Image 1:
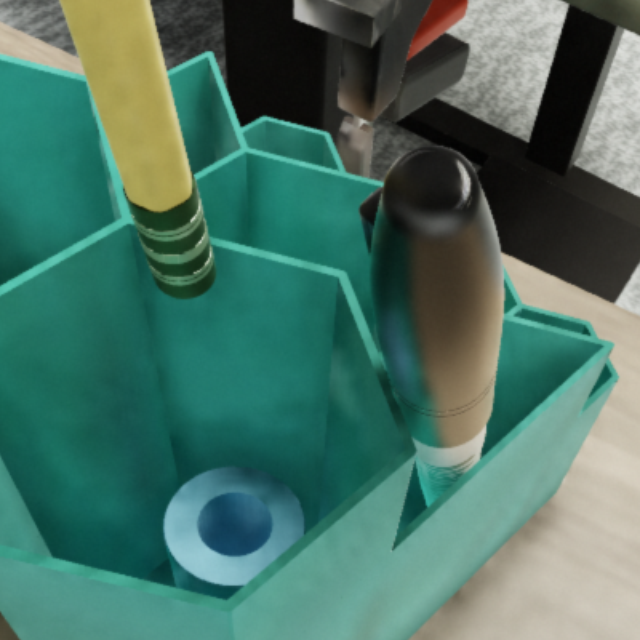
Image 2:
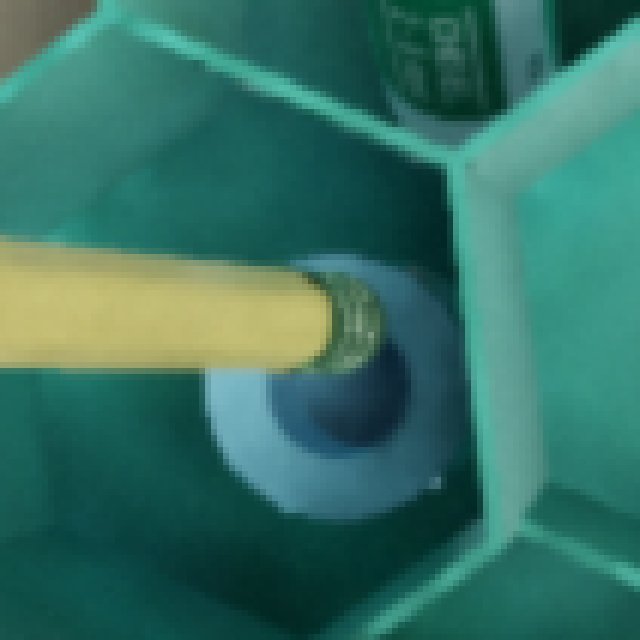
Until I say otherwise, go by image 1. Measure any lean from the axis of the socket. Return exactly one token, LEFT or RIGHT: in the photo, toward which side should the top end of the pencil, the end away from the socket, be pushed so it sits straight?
RIGHT
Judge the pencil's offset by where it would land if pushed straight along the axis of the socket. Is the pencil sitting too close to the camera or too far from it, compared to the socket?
Too far
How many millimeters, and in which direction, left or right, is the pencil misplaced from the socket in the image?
3.0 mm, left
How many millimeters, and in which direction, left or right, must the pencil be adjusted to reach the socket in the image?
3.0 mm, right
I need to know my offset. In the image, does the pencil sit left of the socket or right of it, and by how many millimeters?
Left of it, 3.0 mm
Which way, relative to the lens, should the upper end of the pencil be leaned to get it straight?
Away from the lens
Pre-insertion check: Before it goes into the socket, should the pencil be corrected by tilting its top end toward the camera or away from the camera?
Its top end should be tilted 8° away from the camera.
